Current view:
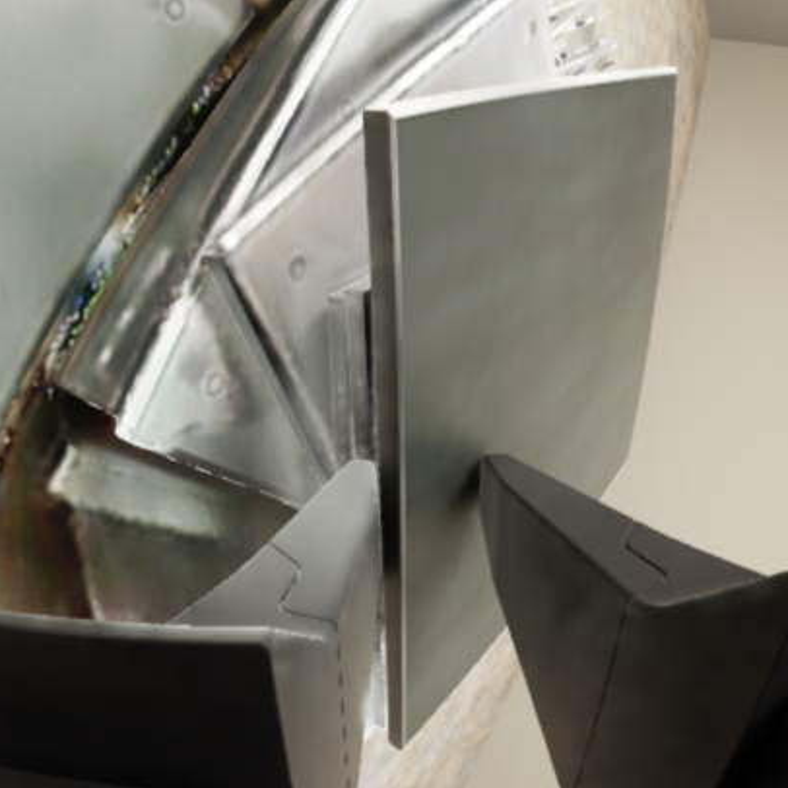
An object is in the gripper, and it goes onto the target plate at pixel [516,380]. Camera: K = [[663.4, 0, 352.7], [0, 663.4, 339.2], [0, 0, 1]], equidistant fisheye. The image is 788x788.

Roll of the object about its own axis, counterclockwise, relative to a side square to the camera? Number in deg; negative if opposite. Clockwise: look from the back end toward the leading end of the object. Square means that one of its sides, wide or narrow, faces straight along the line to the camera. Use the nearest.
31
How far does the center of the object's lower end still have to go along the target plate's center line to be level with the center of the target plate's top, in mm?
17 mm
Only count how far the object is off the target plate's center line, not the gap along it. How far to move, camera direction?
21 mm away from the camera.
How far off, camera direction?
21 mm too close to the camera.
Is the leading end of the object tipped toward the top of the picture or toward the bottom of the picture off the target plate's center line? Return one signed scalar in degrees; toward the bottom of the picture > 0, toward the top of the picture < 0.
-3
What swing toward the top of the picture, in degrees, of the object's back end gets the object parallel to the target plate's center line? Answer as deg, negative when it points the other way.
3
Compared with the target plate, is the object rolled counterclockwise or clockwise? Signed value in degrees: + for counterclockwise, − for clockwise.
0
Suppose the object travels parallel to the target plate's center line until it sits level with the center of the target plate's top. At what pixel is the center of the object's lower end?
(490, 357)
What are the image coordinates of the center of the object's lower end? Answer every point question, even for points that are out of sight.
(559, 374)
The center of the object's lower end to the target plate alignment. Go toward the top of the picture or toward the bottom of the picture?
Down
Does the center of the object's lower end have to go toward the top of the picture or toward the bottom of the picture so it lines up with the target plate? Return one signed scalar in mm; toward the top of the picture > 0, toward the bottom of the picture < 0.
-4
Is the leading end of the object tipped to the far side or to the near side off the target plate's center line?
Far side
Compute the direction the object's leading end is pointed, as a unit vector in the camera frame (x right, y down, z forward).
[-0.76, -0.26, 0.59]
